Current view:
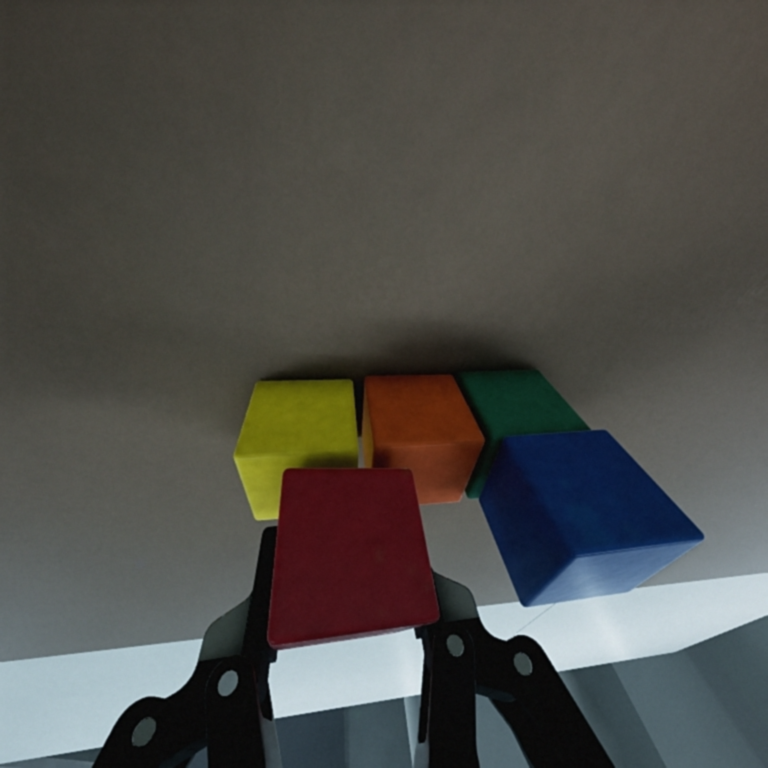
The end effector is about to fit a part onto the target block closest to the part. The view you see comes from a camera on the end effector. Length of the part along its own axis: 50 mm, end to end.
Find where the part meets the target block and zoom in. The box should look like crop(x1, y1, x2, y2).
crop(140, 340, 460, 660)
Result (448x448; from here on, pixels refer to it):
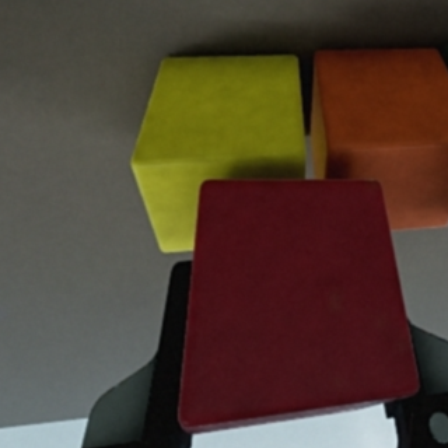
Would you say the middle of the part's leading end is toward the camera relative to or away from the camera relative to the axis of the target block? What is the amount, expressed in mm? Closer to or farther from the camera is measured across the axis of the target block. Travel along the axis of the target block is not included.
Toward, 5 mm
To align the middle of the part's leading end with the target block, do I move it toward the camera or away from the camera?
Away
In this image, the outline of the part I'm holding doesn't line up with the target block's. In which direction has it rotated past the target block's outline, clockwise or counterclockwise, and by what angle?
Clockwise, 9°.
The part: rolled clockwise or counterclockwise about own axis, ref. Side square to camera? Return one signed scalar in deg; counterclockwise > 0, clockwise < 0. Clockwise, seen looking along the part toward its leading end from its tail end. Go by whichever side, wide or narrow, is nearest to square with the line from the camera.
-9
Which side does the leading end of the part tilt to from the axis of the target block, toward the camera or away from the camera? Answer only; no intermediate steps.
Toward
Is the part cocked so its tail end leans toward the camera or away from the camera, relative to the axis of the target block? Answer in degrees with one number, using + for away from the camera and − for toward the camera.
11
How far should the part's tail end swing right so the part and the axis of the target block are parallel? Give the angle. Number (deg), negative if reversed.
-1
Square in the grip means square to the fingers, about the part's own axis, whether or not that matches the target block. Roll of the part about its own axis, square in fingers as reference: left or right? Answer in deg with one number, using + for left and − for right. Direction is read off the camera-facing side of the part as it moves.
-10
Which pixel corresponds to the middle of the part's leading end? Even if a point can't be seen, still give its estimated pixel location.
(282, 212)
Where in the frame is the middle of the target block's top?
(227, 209)
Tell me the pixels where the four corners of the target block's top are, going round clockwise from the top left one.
(128, 164), (306, 154), (302, 243), (160, 255)
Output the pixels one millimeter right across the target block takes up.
3.2
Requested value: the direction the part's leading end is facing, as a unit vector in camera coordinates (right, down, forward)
[-0.12, -0.76, 0.64]
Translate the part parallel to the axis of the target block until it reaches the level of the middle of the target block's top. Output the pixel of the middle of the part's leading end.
(282, 198)
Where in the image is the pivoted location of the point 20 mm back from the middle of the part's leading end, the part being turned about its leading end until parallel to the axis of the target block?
(284, 277)
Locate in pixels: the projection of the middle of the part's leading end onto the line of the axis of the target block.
(226, 224)
